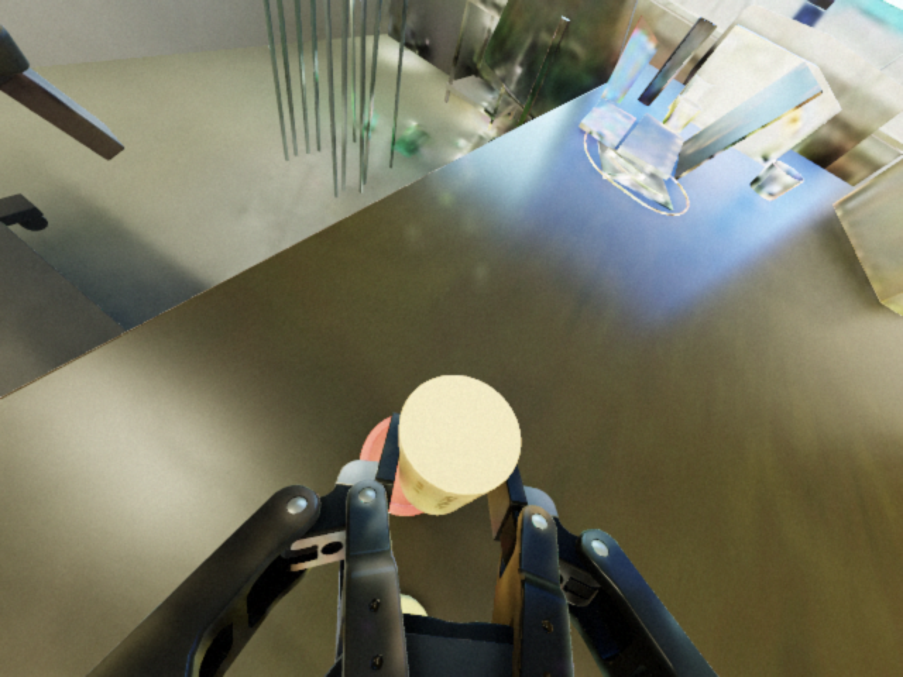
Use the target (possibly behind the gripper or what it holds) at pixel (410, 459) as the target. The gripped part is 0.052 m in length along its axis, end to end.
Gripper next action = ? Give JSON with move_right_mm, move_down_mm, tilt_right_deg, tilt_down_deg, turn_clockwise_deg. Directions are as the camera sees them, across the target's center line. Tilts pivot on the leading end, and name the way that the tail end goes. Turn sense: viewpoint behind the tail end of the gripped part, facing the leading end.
{"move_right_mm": -10.2, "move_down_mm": -8.7, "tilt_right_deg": 4, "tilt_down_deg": 10, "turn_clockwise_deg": 0}
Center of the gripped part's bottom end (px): (436, 472)
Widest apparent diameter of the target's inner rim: 87 px
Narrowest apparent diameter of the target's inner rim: 81 px
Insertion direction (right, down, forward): [-0.28, 0.50, 0.82]
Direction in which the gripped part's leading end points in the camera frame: [-0.22, 0.64, 0.73]
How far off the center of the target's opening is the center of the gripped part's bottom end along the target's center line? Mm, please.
Unclear from nearly end-on: about 11 to 30 mm. A side view would help.
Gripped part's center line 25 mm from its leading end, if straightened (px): (450, 464)
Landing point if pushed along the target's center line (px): (427, 477)
